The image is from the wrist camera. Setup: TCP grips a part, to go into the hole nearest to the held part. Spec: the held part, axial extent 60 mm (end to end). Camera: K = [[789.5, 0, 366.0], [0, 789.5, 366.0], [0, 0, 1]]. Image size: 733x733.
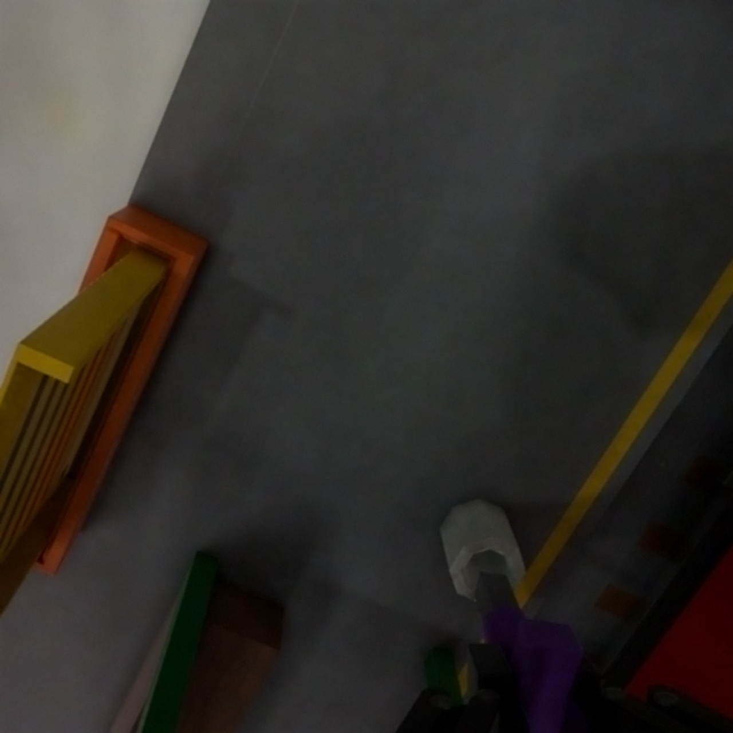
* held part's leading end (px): [488, 580]
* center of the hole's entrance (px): [487, 571]
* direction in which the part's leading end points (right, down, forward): [-0.03, -0.23, 0.97]
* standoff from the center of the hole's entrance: 0.0108 m
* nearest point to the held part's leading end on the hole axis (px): [494, 592]
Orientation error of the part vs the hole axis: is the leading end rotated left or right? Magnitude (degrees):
left, 2°
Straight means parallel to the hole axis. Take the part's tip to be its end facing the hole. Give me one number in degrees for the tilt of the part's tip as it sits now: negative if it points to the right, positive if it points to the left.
+2°
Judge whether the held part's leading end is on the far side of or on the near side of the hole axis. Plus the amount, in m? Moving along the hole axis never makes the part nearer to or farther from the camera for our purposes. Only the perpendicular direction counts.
near side, 0.0047 m
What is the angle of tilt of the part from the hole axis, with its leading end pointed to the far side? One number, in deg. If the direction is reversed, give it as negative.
6
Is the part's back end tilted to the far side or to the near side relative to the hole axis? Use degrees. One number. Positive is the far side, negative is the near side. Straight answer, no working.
-6
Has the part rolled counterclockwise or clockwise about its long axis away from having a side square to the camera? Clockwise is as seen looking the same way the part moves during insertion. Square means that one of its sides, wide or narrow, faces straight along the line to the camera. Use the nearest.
clockwise
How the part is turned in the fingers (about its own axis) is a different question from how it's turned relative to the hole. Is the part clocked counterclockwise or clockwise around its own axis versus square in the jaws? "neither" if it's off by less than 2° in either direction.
clockwise
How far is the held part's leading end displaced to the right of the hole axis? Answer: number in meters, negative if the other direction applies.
-0.0006
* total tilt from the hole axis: 6°
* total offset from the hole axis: 0.0047 m
